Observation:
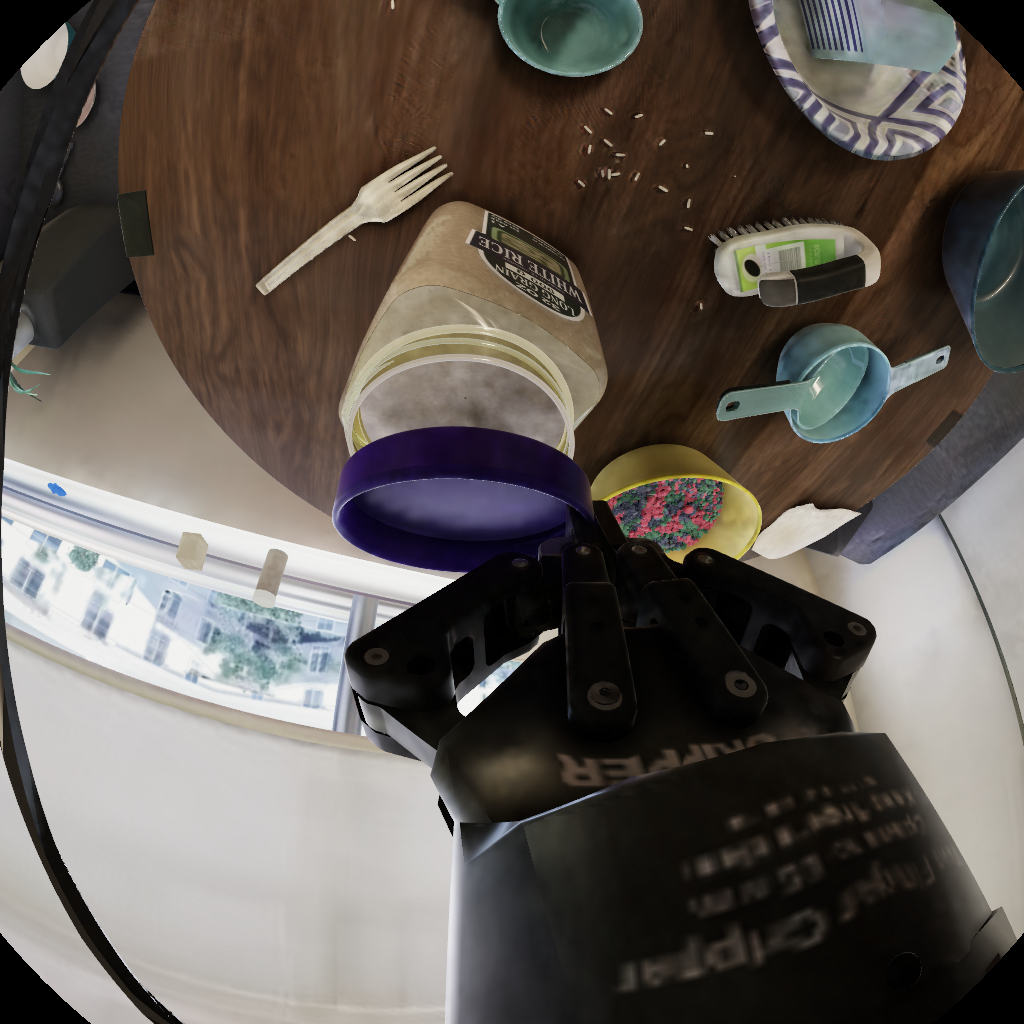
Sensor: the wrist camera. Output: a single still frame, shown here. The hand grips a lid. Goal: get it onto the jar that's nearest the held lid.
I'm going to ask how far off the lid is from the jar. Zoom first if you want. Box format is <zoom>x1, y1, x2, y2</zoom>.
<zoom>260, 200, 720, 660</zoom>
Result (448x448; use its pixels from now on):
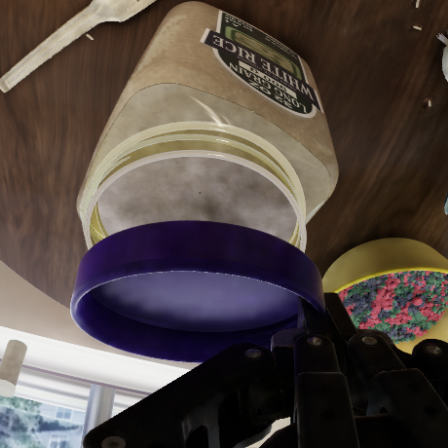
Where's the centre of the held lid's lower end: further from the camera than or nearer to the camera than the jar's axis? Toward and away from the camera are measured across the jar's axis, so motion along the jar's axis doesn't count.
further
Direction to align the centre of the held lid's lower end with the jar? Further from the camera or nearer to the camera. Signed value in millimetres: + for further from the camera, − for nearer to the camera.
-7.6
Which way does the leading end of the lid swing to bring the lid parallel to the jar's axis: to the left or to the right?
right
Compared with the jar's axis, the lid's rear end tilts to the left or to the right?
right
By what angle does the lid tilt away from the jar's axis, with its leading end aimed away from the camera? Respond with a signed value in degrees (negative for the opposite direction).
-14.2
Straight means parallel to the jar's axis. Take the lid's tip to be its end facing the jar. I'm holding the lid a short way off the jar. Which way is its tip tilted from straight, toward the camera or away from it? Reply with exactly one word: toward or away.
toward
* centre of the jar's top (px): (193, 246)
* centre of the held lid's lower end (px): (200, 286)
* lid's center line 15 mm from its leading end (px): (198, 323)
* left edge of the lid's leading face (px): (80, 280)
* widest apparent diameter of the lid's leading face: 243 px
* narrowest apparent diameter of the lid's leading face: 110 px
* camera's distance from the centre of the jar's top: 17.4 cm
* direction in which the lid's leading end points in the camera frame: [0.00, -0.92, 0.40]
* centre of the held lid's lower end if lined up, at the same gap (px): (190, 272)
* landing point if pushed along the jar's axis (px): (202, 260)
